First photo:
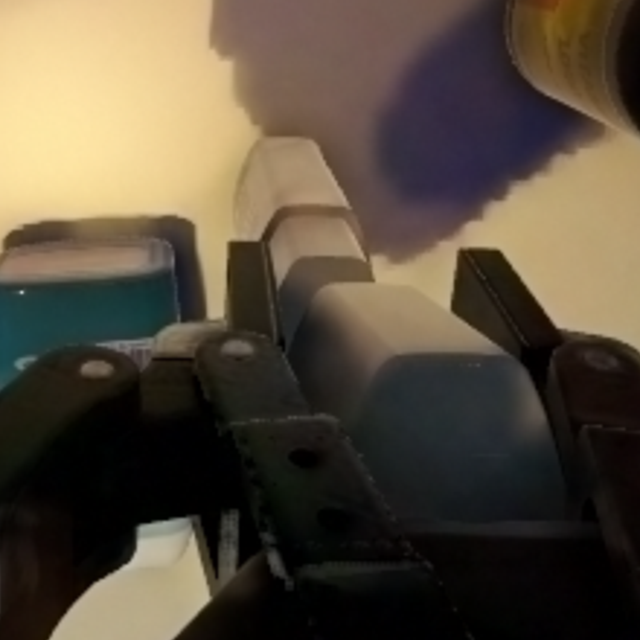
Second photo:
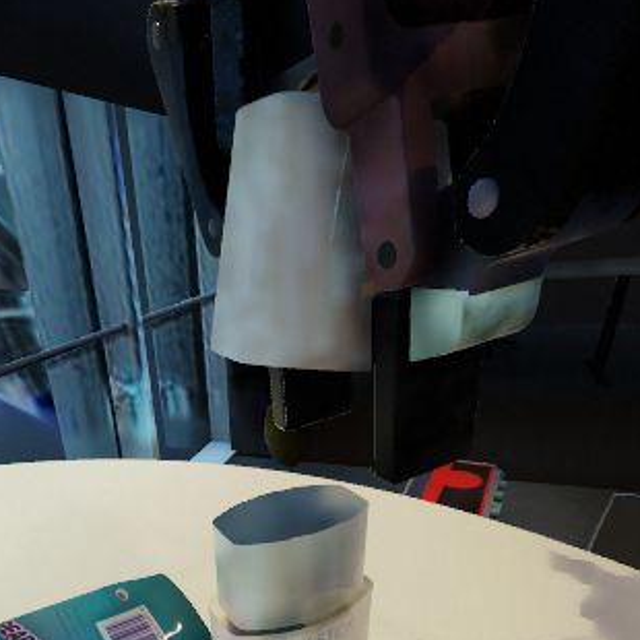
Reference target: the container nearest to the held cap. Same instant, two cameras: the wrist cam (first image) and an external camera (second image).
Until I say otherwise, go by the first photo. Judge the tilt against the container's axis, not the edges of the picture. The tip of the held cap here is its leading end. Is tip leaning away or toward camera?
away
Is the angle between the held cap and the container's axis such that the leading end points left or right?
left
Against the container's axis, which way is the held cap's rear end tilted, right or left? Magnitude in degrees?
right, 6°
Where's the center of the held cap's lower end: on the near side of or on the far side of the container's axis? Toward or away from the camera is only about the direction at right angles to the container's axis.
near side
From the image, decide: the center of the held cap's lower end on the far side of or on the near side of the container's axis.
near side
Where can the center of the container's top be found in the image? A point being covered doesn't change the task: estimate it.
(325, 349)
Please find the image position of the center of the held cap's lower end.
(364, 422)
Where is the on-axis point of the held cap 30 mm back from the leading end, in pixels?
(415, 500)
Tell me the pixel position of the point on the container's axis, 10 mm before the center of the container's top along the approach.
(332, 372)
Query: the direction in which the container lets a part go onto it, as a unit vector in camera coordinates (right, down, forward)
[0.00, -0.26, 0.97]
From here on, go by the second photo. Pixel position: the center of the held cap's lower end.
(313, 357)
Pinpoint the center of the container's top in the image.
(291, 511)
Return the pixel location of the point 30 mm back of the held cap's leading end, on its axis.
(343, 202)
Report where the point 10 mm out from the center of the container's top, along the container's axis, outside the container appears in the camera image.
(290, 475)
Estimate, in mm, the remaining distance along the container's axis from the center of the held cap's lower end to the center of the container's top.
38 mm
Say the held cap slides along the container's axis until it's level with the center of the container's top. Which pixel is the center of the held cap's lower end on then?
(311, 507)
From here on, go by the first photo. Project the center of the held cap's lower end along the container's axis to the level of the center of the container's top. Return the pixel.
(332, 324)
